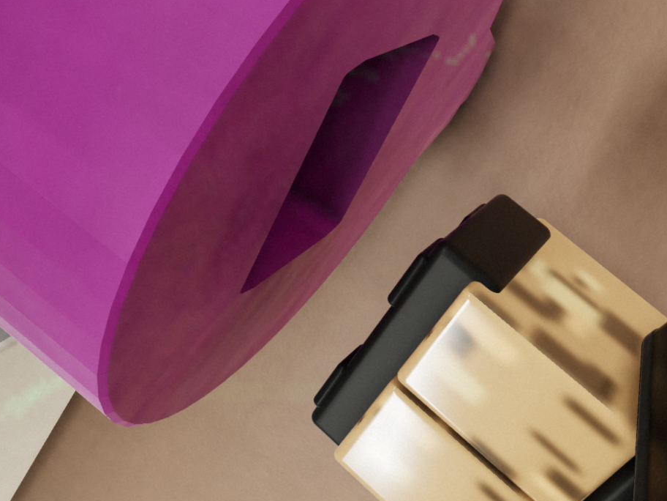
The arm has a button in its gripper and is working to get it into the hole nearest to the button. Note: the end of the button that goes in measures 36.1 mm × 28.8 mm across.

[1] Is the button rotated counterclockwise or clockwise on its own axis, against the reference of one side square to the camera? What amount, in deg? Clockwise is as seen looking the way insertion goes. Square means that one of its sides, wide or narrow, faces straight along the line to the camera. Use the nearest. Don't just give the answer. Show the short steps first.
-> Across its leading end, its midline runs from (340, 377) to (465, 208)
Square to the camera, that would run from (315, 396) to (480, 204)
So it's rolled about 34° counterclockwise
=> counterclockwise, 34°
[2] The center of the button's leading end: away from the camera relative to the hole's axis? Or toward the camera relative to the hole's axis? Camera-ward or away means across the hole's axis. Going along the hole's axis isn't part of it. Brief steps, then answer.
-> Leading end at (397, 300), hole at (342, 162)
Gap along the axis ≈ 17.0 mm
Pushed straight in, it lands at (302, 230)
Its miss has a component of 7.5 px away from the camera
Scale that way ≈ 1.75 px/mm
Offset = 7.5 / 1.75 = 4.3 mm
=> away
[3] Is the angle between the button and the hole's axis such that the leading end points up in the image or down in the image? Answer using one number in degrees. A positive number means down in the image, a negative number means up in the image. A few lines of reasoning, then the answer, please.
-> Leading end at (397, 300)
30 mm back along its center line: (568, 447)
If it were straight, that would be at (579, 433)
The difference has a component of 17.0 px down in the image
At about 7.51 px/mm, that's 17.0 / 7.51 = 2.3 mm
Its back end leans asin(2.3 / 30) = 4° that way, so its leading end points up in the image
=> -4
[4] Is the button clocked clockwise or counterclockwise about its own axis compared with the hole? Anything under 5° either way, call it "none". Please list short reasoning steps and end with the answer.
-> Across its leading end, its midline runs from (340, 377) to (465, 208)
Matched to the hole, that would run from (340, 377) to (465, 208)
So it's rolled about 0°
=> none
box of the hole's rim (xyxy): [235, 30, 444, 300]
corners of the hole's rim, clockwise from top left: (348, 66), (444, 30), (337, 227), (235, 300)
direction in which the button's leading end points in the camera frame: [-0.74, -0.64, 0.20]
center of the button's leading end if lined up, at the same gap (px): (442, 233)
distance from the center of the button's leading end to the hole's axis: 11.8 mm
